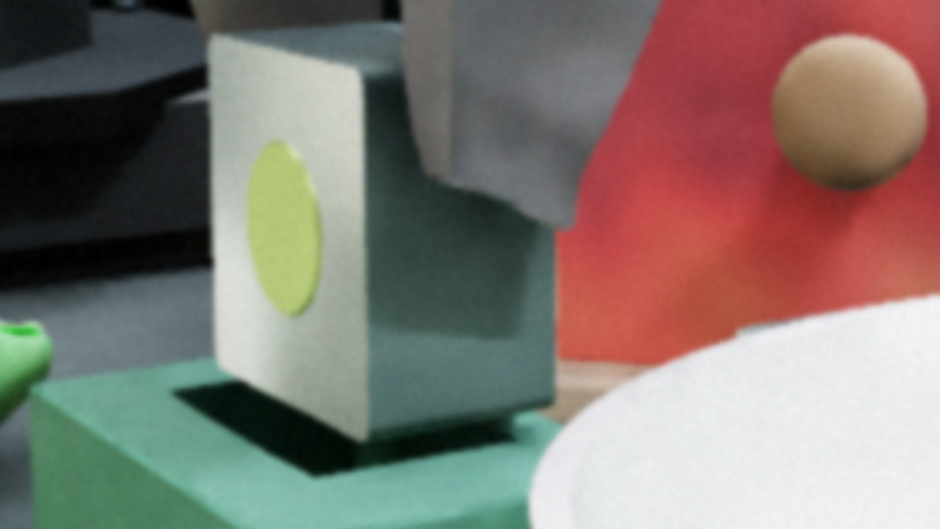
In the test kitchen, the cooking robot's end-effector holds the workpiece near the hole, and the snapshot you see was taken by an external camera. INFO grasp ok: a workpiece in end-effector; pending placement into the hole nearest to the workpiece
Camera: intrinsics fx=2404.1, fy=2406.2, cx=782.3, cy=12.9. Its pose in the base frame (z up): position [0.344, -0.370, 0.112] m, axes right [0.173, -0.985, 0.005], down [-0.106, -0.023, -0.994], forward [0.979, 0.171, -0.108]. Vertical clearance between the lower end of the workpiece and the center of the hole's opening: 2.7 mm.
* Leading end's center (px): (380, 388)
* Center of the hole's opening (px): (336, 414)
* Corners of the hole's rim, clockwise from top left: (163, 391), (357, 361), (522, 440), (311, 478)
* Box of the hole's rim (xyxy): [163, 361, 522, 478]
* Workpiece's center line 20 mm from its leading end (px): (377, 204)
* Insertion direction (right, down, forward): [0.00, 0.99, 0.11]
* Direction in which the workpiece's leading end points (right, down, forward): [0.00, 0.99, 0.11]
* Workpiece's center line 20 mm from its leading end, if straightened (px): (378, 204)
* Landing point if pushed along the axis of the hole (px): (381, 413)
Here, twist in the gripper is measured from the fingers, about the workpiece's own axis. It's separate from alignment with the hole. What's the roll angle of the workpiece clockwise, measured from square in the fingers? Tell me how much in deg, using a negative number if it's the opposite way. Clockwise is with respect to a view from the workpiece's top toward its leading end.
-2
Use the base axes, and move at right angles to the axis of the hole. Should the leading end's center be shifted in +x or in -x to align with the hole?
-x
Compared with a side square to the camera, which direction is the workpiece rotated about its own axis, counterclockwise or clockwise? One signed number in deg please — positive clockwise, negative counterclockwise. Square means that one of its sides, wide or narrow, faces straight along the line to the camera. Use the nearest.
-26
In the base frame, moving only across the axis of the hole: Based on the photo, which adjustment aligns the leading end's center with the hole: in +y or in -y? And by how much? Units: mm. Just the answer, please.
4.5 mm +y
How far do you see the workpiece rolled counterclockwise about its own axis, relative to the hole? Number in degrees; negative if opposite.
+1
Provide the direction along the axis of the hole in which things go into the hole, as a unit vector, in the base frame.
[0.00, 0.00, -1.00]
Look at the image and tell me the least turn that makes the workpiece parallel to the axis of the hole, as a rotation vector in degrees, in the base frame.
[0, 0, 0]
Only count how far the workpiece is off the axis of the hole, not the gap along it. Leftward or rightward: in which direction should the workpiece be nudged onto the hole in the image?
Leftward
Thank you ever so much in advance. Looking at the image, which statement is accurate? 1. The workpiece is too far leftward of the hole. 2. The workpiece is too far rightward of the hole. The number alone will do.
2
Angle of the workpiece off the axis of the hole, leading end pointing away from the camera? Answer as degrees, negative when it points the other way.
0
